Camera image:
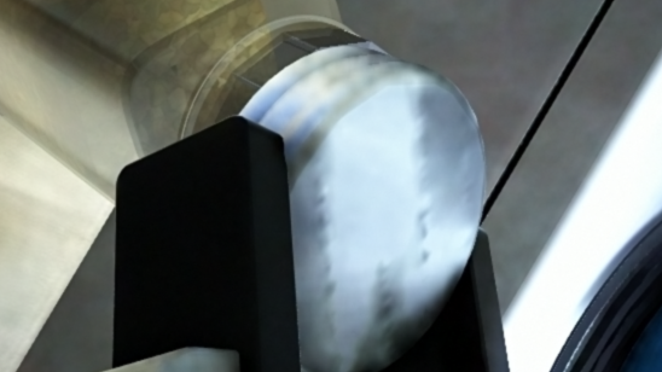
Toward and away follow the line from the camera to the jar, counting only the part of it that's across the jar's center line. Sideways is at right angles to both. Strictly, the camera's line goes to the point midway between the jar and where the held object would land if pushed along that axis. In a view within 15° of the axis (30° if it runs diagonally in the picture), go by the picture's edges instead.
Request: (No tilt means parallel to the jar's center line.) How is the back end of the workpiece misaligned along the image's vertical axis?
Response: Tilted up

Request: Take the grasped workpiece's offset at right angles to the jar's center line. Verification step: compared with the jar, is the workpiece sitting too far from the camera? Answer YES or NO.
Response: NO

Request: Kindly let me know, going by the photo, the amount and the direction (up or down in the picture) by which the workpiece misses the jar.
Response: Down, 6 mm

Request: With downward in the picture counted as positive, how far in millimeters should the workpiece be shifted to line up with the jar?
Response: -6 mm
